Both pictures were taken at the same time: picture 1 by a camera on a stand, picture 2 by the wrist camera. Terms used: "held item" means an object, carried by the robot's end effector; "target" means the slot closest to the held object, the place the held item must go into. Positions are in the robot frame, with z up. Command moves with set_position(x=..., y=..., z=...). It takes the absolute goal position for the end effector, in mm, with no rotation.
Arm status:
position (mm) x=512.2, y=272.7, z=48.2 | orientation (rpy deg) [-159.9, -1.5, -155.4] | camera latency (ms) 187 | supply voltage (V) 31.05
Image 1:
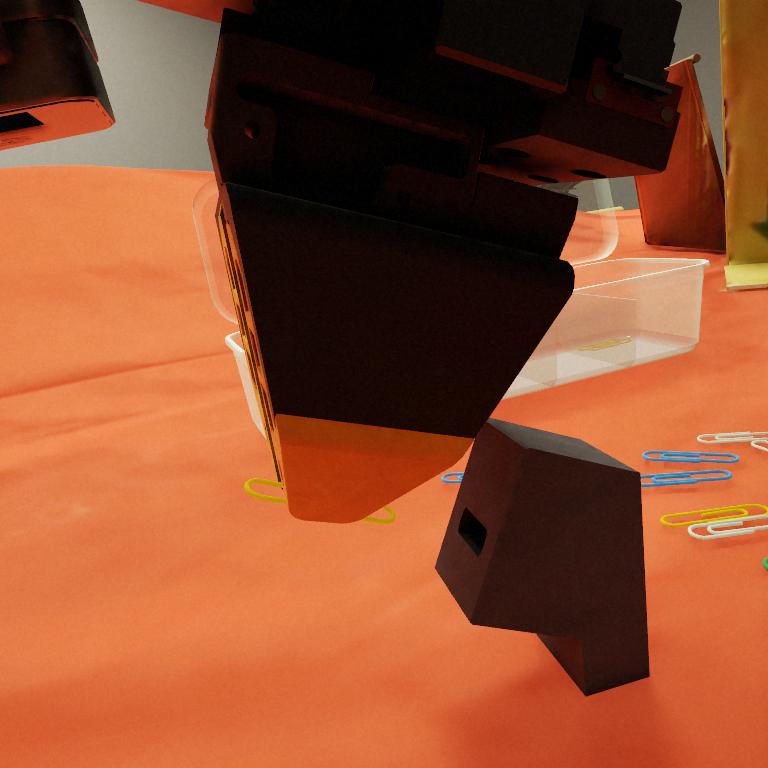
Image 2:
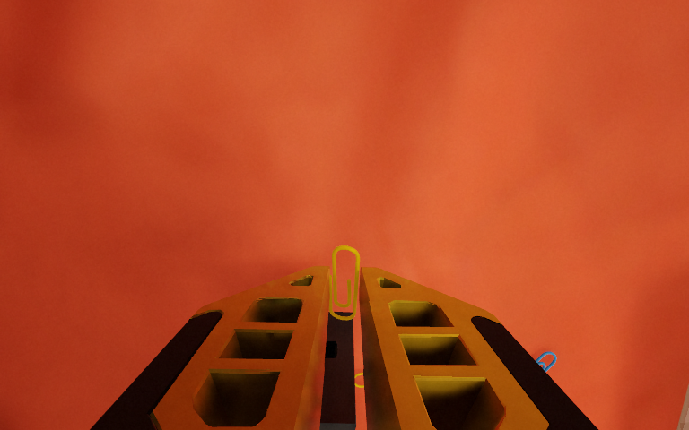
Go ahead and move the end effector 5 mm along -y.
set_position(x=512.2, y=267.7, z=48.2)
